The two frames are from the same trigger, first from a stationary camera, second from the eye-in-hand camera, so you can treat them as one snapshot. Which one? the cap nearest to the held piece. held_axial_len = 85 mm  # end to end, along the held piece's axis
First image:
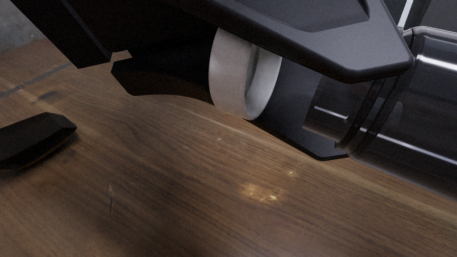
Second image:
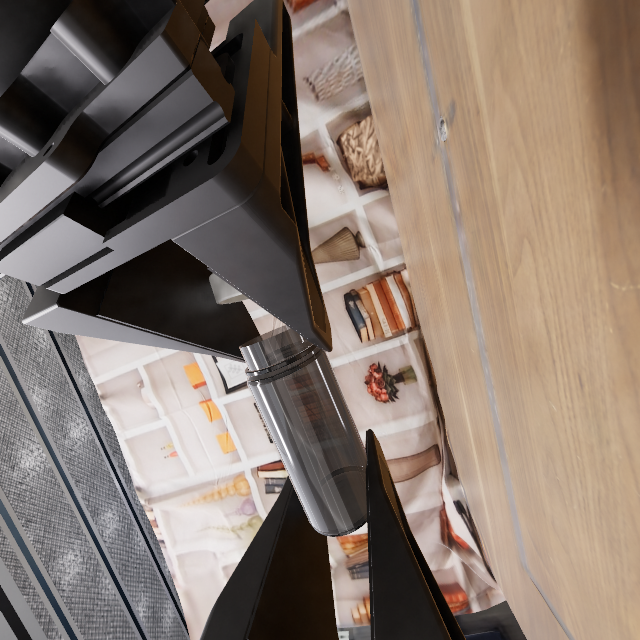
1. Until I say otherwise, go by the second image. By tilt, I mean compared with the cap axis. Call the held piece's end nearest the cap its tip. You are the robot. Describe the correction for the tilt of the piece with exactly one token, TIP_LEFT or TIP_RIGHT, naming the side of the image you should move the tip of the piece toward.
TIP_RIGHT

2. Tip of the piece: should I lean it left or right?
Right.
